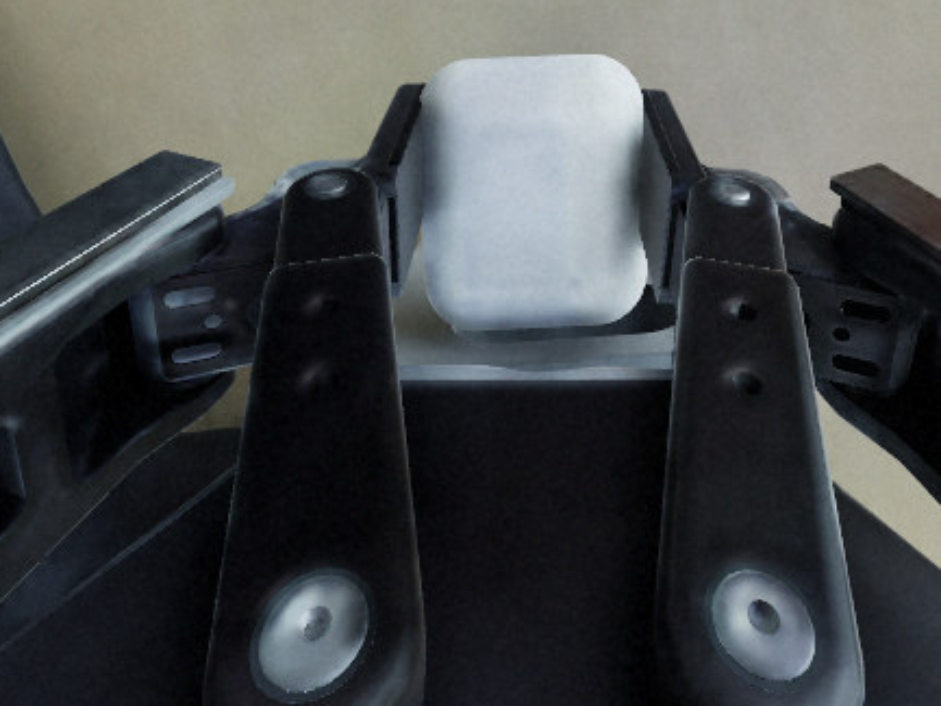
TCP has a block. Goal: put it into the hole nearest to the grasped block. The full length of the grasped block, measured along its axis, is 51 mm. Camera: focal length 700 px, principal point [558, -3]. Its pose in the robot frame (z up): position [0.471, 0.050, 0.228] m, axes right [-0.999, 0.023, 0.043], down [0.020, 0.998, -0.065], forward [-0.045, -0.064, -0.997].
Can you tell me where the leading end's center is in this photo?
[537, 317]
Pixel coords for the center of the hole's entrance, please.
[570, 310]
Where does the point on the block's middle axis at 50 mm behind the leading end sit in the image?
[528, 63]
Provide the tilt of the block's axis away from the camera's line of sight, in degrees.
60 degrees
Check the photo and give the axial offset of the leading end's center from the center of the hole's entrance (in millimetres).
1 mm
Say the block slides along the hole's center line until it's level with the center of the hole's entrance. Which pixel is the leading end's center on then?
[537, 323]
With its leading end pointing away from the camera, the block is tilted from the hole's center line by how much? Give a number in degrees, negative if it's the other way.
9
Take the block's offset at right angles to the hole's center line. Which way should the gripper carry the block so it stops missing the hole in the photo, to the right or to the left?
It should carry it to the right.
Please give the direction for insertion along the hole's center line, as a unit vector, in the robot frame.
[-0.03, 1.00, 0.00]
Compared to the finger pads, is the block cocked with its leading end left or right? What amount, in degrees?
right, 4 degrees
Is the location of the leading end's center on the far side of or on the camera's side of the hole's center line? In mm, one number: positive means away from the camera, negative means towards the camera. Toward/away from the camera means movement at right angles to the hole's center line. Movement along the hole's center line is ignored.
-6
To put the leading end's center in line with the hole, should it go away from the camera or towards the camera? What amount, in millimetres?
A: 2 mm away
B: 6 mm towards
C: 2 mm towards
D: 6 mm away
D
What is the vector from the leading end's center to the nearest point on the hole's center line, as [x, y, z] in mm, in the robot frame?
[-6.6, -0.2, -5.4]
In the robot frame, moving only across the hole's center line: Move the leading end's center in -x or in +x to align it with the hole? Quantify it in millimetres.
-x, 7 mm
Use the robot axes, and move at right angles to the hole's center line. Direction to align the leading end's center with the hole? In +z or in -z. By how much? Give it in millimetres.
-z, 5 mm
